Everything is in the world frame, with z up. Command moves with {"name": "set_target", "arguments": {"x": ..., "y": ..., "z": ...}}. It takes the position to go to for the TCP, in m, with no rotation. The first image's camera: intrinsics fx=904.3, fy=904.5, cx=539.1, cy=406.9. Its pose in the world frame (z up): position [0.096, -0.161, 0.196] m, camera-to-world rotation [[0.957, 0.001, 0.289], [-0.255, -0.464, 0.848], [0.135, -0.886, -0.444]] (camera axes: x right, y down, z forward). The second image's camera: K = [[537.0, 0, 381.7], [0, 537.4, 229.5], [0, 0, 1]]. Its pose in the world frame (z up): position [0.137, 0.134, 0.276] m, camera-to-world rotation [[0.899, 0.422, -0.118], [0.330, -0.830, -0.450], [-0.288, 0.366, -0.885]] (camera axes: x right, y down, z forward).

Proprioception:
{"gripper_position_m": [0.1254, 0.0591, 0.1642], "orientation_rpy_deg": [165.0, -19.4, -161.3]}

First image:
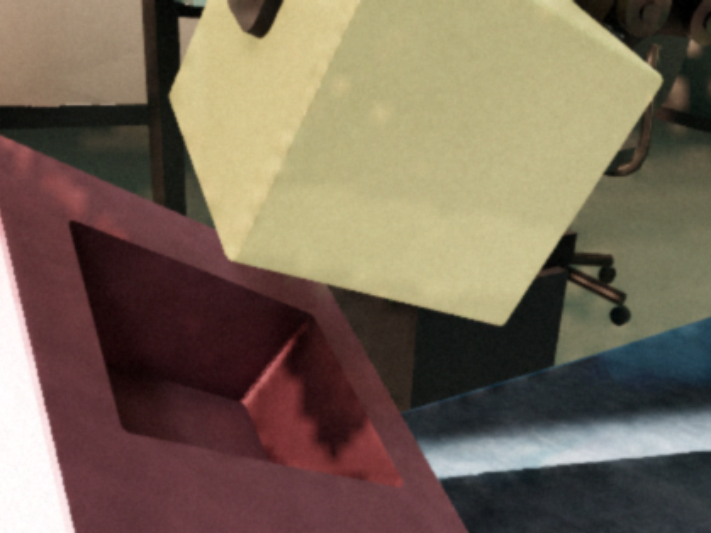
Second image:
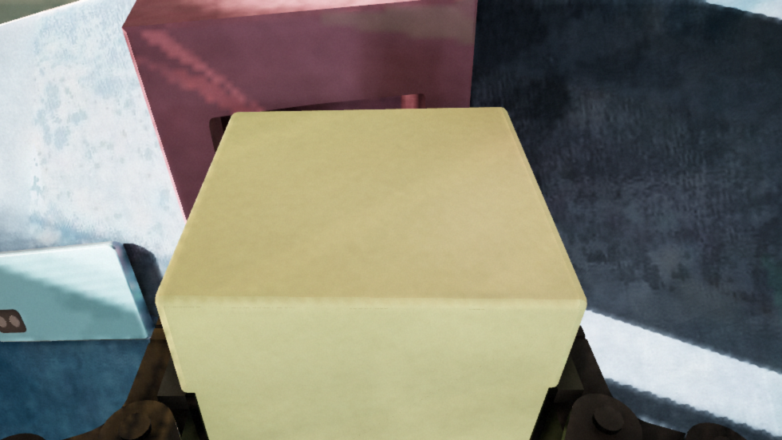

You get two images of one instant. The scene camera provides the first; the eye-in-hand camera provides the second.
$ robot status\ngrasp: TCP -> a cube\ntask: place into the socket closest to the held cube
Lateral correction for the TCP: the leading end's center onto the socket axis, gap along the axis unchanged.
{"name": "set_target", "arguments": {"x": 0.1230, "y": 0.0410, "z": 0.1640}}
